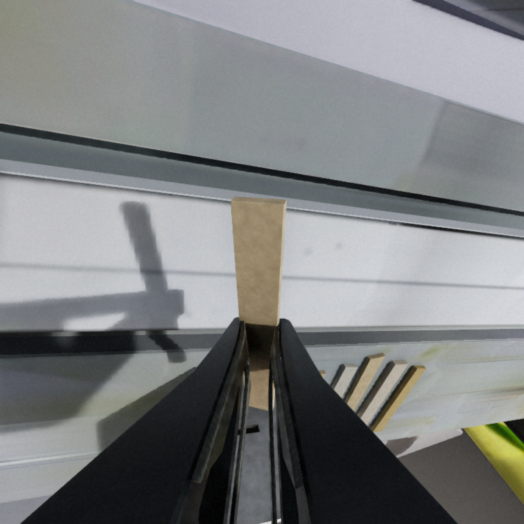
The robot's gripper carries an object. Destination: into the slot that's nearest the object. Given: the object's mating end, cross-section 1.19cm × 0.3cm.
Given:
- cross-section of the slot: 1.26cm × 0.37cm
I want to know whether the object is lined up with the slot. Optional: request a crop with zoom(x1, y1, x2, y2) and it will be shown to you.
zoom(150, 340, 330, 520)
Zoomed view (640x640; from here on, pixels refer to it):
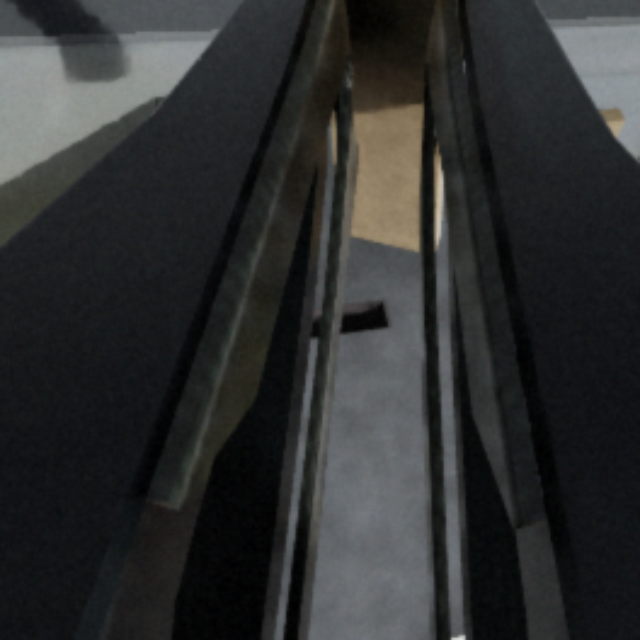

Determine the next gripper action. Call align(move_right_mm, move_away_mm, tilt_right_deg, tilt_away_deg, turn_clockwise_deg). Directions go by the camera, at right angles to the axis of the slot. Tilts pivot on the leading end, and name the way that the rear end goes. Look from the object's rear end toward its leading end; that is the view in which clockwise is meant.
align(-2.4, 6.0, 11, 8, -30)
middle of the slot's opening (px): (341, 319)
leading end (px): (389, 234)
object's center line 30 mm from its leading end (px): (386, 71)
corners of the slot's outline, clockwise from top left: (292, 312), (382, 300), (388, 327), (297, 340)
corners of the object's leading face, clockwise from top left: (346, 209), (441, 235), (434, 260), (338, 233)
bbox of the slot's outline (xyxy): [292, 300, 388, 340]
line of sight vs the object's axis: 29°
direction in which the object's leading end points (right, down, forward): [0.01, 0.81, 0.58]
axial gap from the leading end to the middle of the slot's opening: 29.0 mm
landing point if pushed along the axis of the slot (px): (343, 369)
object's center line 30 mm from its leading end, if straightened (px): (449, 56)
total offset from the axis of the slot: 6.5 mm
